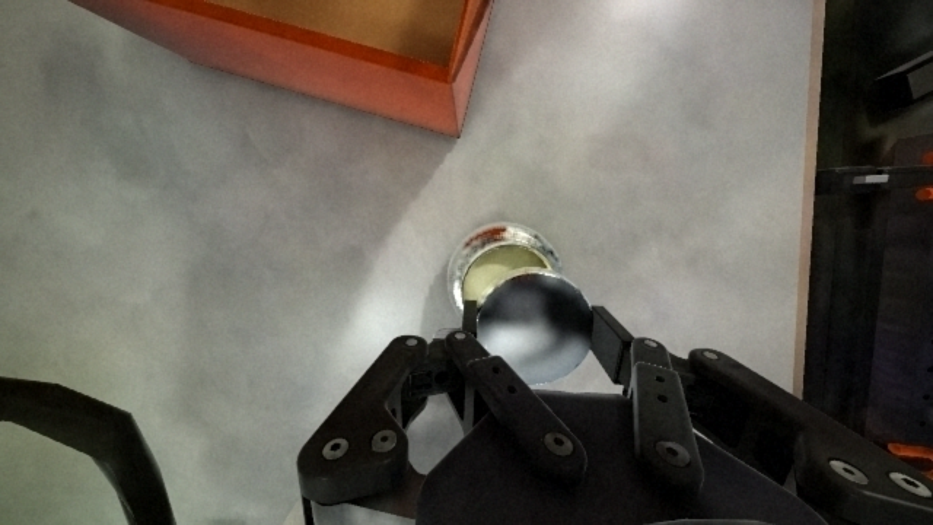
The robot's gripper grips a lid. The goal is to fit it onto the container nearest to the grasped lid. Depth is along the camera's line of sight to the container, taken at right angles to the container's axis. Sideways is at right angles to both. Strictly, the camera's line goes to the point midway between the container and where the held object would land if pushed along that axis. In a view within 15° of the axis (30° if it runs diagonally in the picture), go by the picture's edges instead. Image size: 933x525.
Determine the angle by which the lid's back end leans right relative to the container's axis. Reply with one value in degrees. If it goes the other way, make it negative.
-1.5
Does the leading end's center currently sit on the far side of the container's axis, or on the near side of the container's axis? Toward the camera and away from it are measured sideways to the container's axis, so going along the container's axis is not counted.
Far side
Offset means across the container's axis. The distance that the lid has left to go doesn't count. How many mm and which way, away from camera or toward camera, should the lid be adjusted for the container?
16 mm toward the camera.
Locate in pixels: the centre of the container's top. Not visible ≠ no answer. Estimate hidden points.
(510, 293)
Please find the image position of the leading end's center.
(529, 321)
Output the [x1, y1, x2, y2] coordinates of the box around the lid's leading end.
[473, 266, 586, 373]
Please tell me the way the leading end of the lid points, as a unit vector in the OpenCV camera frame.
[0.03, -0.18, 0.98]
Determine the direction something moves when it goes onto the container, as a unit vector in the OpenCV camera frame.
[0.01, -0.17, 0.99]
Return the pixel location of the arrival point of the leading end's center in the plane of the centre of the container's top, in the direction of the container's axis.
(526, 314)
